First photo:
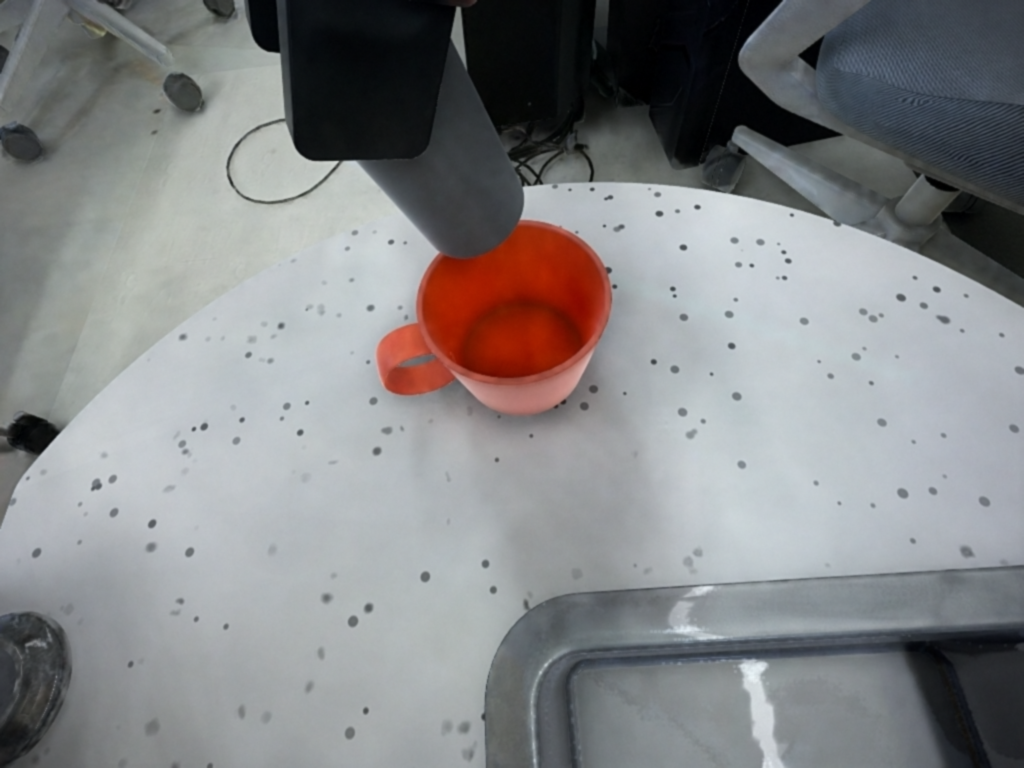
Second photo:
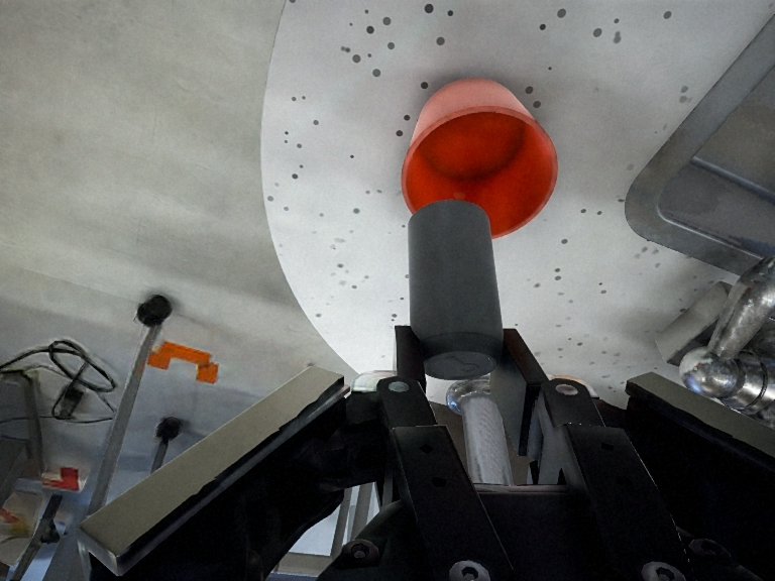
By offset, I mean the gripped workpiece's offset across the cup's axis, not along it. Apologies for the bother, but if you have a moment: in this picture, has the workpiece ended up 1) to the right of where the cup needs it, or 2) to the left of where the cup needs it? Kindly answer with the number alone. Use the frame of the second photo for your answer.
2
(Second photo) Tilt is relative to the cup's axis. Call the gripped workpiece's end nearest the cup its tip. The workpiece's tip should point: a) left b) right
a
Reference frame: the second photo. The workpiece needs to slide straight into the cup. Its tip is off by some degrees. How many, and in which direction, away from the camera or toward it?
16 degrees, toward the camera.
